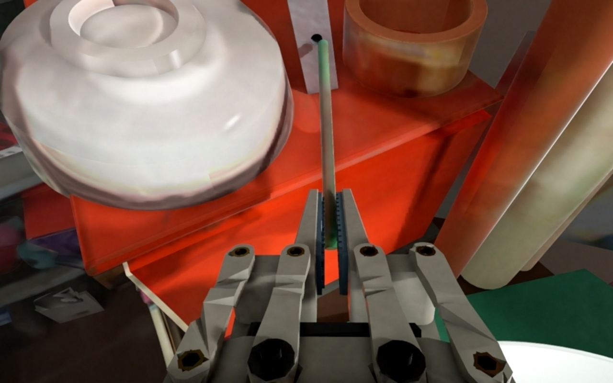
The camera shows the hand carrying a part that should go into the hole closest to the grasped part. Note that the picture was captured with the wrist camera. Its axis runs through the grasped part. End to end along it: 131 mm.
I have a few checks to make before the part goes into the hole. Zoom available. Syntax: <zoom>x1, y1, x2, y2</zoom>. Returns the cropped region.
<zoom>260, 0, 360, 100</zoom>
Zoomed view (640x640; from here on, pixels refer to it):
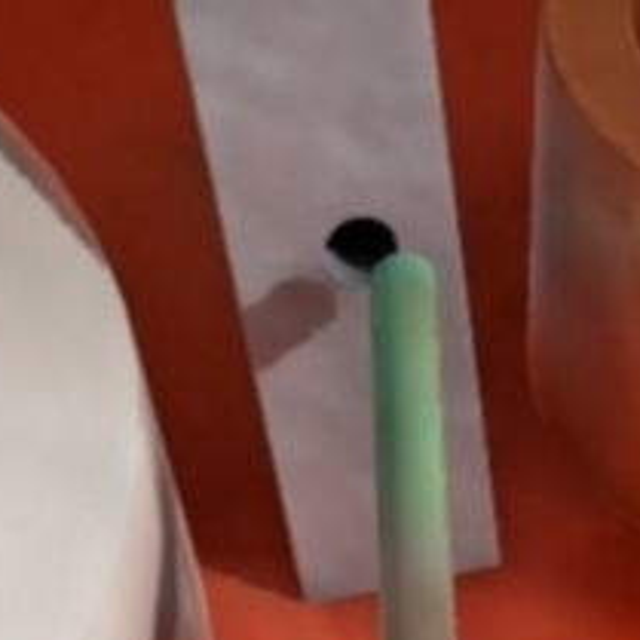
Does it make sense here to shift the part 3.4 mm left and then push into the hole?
Not yet. Swing the part's back end 7.9 degrees right and 10.5 degrees closer to the camera, pivoting on its leading end. Then make that move, and guide it straight in.
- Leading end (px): (402, 278)
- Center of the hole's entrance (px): (360, 252)
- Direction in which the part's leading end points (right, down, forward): [-0.02, -0.92, 0.38]
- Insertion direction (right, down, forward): [-0.11, -0.82, 0.56]
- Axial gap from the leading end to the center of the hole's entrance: 6.6 mm
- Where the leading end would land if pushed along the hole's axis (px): (393, 239)
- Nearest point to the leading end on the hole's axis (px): (369, 291)
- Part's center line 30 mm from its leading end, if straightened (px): (448, 474)
